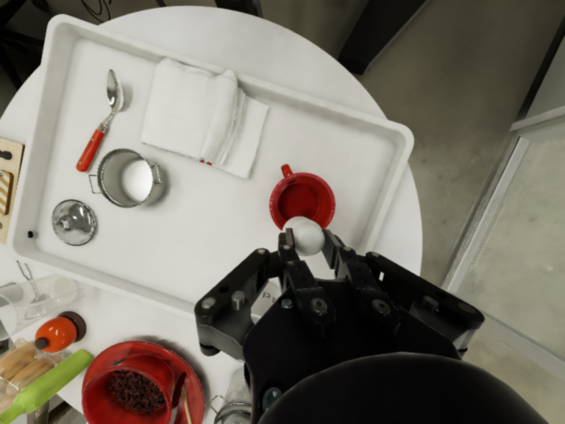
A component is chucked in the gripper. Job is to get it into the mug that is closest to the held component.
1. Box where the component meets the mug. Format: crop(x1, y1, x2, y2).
crop(220, 180, 390, 350)
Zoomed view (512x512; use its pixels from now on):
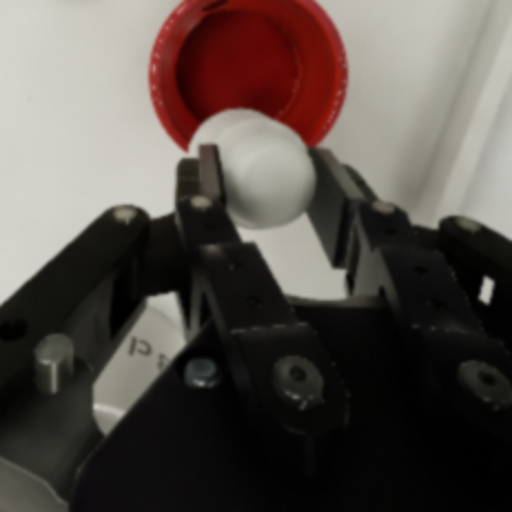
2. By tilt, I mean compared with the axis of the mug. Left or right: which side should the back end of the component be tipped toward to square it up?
Left
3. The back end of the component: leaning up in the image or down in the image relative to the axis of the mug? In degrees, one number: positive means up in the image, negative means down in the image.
7
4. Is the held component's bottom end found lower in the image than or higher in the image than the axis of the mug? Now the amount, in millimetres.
36.0 mm lower
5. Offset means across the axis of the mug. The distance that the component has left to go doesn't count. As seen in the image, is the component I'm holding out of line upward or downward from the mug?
downward
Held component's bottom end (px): [239, 161]
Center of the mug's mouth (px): [248, 77]
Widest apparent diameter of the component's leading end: 106 px
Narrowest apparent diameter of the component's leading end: 104 px
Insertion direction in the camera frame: [0.04, -0.08, 1.00]
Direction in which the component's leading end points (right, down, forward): [-0.04, 0.05, 1.00]
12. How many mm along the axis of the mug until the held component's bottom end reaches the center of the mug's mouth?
Hard to tell when looking along the axis: roughly 8 to 32 mm. A side view would settle it.
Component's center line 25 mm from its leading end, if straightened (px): [243, 175]
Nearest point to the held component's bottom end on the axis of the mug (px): [251, 78]
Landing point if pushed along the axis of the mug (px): [237, 154]
